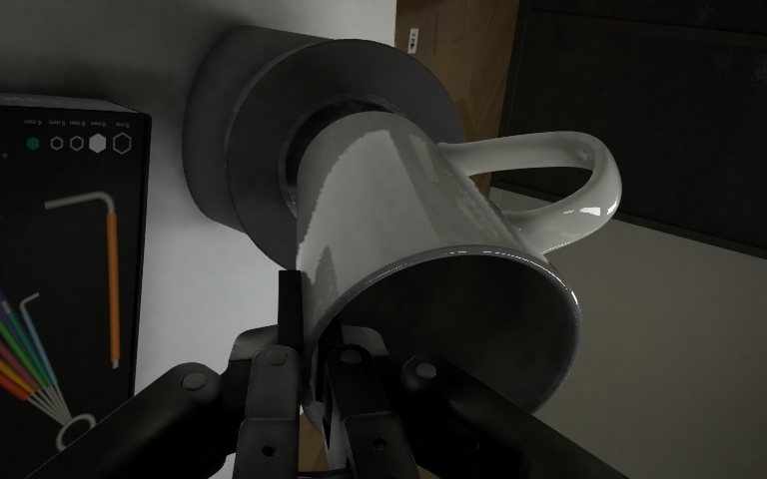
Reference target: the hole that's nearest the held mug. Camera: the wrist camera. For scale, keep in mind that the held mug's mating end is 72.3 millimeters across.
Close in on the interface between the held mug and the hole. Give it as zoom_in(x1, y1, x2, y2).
zoom_in(310, 10, 660, 360)
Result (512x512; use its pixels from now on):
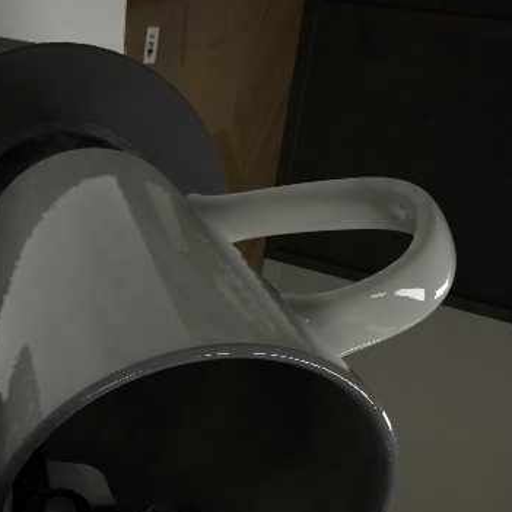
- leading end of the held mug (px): (87,249)
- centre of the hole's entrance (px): (65,234)
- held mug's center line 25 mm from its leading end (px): (101,285)
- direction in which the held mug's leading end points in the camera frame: [-0.19, -0.52, 0.83]
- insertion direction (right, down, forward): [-0.30, -0.31, 0.90]
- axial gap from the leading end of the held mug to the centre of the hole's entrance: 28.0 mm
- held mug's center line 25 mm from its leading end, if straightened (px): (110,267)
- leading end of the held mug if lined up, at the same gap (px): (86,250)

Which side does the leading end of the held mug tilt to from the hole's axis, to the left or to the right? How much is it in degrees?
6 degrees right

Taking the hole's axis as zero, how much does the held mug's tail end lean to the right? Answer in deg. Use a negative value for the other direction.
-6

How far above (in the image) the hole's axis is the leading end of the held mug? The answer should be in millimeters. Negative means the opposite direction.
0.1

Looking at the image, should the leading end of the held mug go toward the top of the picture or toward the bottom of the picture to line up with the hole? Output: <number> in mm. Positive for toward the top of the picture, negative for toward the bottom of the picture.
-0.1

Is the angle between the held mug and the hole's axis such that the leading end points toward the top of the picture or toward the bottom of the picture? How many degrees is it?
13 degrees up

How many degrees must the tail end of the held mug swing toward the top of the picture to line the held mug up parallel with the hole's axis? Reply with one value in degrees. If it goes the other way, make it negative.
13
